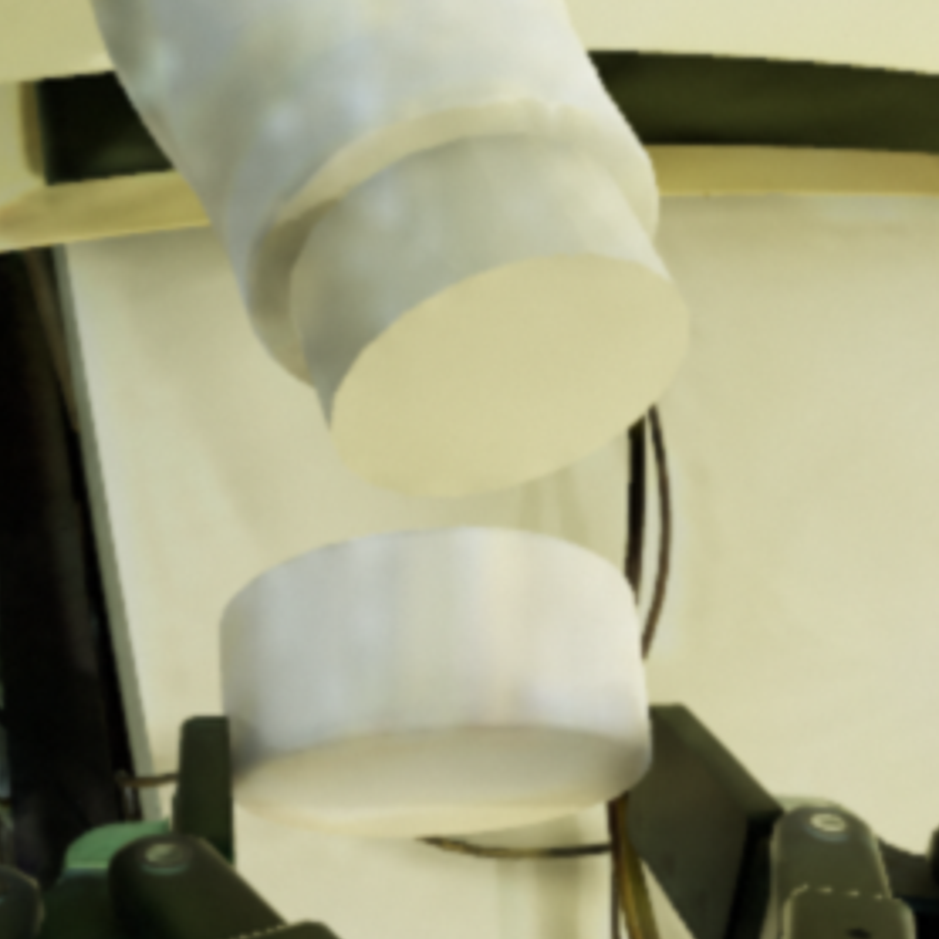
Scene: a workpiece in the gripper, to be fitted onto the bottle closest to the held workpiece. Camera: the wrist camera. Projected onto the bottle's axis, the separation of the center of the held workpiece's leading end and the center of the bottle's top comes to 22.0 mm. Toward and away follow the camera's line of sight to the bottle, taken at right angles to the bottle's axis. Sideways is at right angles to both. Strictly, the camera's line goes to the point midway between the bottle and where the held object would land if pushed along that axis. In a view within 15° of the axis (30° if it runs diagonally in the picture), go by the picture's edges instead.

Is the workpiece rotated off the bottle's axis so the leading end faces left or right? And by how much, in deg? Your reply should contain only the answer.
Right, 12°

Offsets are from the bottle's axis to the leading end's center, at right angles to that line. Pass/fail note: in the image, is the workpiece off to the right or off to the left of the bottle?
Off to the left

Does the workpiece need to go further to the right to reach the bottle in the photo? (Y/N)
Y

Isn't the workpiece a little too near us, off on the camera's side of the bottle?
No

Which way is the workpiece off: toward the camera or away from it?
Away from the camera, 16.0 mm.
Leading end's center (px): (426, 618)
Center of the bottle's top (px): (516, 388)
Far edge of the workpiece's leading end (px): (461, 684)
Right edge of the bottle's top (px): (692, 324)
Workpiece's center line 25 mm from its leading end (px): (438, 781)
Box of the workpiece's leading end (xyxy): [219, 520, 631, 689]
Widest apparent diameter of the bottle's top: 380 px
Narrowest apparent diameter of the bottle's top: 211 px
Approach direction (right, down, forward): [-0.21, -0.87, 0.44]
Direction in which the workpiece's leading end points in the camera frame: [-0.01, -0.92, 0.39]
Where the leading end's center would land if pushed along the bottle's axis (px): (386, 496)
